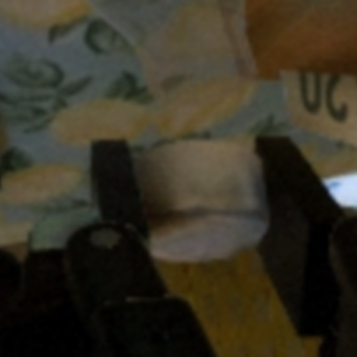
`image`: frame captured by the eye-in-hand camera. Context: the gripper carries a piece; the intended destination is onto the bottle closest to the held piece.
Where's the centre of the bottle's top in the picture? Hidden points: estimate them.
(203, 82)
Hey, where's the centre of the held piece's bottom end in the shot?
(190, 171)
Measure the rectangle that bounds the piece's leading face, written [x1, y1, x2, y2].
[118, 136, 262, 200]
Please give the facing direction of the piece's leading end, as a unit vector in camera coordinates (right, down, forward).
[-0.03, -0.87, 0.50]
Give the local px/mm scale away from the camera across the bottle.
2.2
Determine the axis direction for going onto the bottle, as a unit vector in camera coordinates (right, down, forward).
[-0.18, -0.88, 0.45]
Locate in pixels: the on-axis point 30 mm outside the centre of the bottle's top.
(243, 218)
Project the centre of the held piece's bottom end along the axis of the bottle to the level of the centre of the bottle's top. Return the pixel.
(168, 90)
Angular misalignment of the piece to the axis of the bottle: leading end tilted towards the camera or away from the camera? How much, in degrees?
Away, 4.9°
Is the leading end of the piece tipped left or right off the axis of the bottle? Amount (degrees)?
Right, 7.7°
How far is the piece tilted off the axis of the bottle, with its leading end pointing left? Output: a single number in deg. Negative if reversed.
-7.7
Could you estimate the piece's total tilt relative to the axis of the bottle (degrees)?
9.2°
